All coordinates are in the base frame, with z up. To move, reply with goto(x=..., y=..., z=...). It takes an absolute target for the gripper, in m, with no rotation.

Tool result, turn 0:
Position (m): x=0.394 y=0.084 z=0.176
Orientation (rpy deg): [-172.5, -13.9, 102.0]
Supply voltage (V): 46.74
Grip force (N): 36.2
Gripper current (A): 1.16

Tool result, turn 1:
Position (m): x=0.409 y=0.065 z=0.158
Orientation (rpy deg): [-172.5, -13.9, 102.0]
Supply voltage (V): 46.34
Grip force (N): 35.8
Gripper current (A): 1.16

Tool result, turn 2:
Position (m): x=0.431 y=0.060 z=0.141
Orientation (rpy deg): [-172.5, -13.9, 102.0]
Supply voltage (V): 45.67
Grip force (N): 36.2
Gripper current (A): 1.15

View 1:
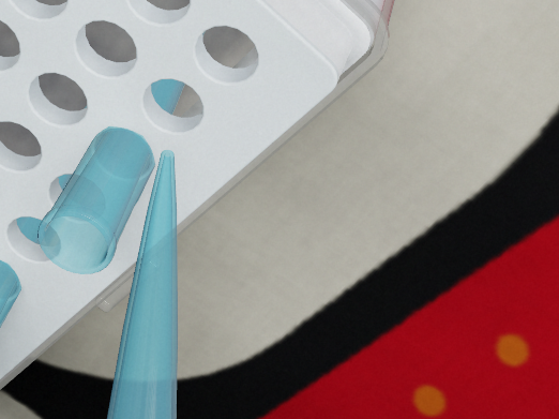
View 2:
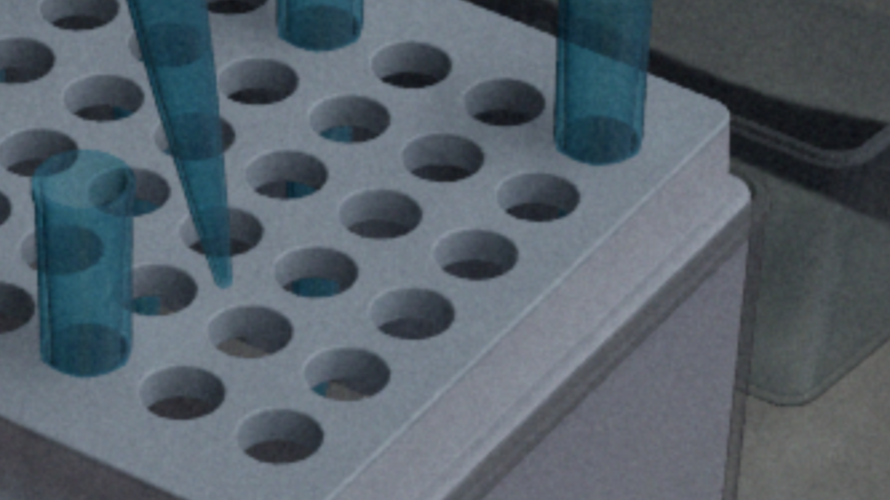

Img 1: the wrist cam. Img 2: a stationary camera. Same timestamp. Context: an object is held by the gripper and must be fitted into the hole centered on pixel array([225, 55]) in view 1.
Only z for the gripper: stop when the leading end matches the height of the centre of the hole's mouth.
goto(x=0.431, y=0.060, z=0.126)

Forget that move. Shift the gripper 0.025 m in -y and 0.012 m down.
goto(x=0.431, y=0.035, z=0.129)
